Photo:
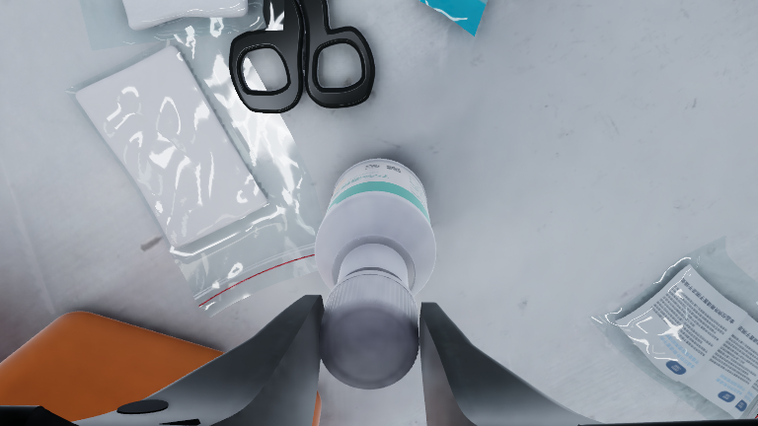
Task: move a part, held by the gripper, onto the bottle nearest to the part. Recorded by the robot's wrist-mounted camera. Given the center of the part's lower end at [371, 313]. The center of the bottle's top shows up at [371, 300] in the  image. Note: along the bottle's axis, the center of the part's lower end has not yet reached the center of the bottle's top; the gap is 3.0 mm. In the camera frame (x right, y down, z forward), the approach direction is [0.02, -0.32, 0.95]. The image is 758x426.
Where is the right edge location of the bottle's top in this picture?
[409, 303]
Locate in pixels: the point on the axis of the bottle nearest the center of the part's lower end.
[371, 305]
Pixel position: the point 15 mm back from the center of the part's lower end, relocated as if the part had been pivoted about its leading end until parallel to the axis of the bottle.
[368, 340]
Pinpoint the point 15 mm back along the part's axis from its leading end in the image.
[368, 337]
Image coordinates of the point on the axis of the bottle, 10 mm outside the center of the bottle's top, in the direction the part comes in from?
[370, 317]
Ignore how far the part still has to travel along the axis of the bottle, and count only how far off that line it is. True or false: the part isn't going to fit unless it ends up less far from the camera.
True
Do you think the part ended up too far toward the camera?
No
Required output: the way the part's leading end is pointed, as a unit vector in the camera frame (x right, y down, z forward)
[0.03, -0.26, 0.97]
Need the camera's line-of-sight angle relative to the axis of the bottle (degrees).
28.3
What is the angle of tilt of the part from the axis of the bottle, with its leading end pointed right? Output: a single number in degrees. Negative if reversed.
0.4
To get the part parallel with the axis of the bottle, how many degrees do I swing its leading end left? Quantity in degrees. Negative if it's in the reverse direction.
0.4
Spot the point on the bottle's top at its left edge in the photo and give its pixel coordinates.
[334, 297]
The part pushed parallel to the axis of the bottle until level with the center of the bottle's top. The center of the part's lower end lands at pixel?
[371, 308]
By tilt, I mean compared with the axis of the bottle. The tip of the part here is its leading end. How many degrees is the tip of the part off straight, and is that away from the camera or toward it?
3.9°, away from the camera
